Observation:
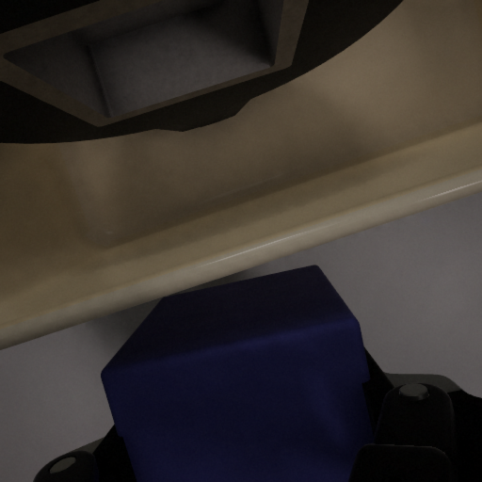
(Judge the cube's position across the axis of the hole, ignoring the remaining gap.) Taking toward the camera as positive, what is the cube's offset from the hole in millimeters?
-3.3 mm

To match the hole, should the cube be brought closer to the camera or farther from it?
Closer

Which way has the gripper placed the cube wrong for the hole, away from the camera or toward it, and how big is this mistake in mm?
Away from the camera, 3.3 mm.

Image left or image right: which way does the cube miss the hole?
Image left

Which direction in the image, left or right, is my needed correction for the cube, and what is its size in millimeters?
Right, 3.5 mm

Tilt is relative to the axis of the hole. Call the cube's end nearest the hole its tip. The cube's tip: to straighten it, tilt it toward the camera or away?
Away, by 3°.

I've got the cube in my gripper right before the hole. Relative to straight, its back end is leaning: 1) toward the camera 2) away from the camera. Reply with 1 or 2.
2

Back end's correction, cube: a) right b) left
a

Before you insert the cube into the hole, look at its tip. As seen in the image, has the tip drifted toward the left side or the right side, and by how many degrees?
The right side, 3 degrees
